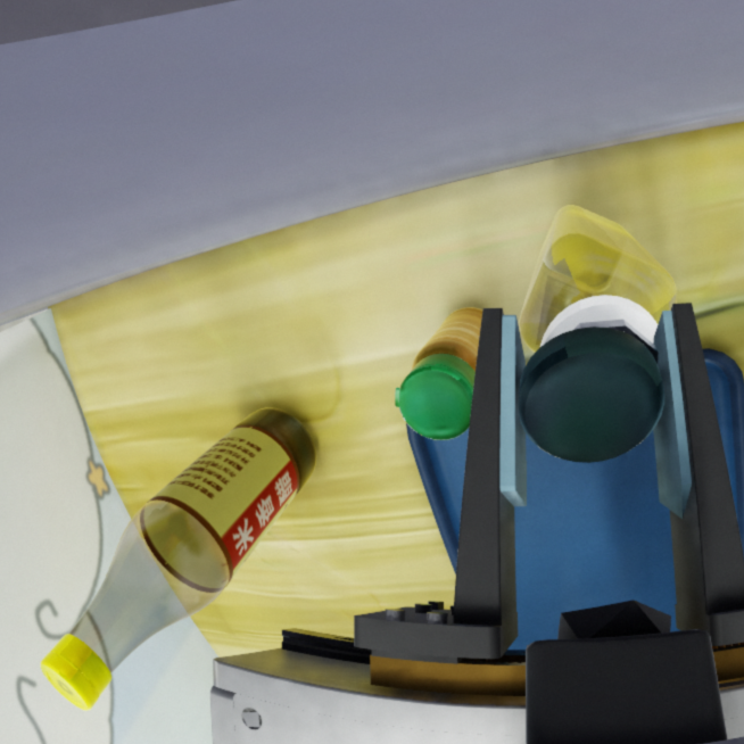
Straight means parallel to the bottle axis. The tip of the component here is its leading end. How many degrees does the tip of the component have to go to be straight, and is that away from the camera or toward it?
9°, away from the camera

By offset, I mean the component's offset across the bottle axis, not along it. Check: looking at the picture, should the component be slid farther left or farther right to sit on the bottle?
Farther right
